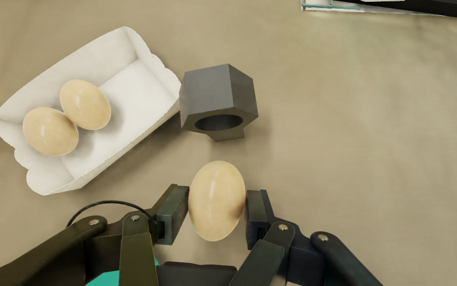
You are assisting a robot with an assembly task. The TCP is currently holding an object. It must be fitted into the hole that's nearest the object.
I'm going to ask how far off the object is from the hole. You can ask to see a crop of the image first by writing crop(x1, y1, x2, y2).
crop(70, 30, 310, 270)
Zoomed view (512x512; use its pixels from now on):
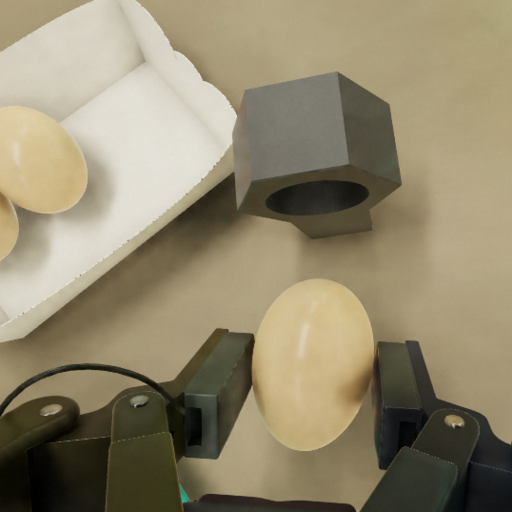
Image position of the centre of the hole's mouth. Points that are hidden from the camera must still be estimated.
(317, 199)
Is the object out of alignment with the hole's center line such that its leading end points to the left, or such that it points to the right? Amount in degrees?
right, 15 degrees
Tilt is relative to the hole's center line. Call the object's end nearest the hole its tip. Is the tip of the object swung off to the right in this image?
Yes.
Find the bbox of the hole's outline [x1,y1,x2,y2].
[265, 180, 368, 215]
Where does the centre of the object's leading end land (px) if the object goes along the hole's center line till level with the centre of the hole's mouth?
(315, 188)
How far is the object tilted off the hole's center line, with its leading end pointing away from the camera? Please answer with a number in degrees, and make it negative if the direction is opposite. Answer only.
-15
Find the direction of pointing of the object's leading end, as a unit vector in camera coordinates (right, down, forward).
[0.15, -0.99, -0.02]
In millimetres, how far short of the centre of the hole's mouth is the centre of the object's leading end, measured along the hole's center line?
33.9 mm
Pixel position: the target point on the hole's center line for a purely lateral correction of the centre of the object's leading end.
(327, 284)
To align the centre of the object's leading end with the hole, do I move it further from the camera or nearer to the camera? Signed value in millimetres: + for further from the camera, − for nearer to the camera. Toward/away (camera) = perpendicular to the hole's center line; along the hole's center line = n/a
13.1
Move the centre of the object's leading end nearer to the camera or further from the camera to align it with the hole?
further
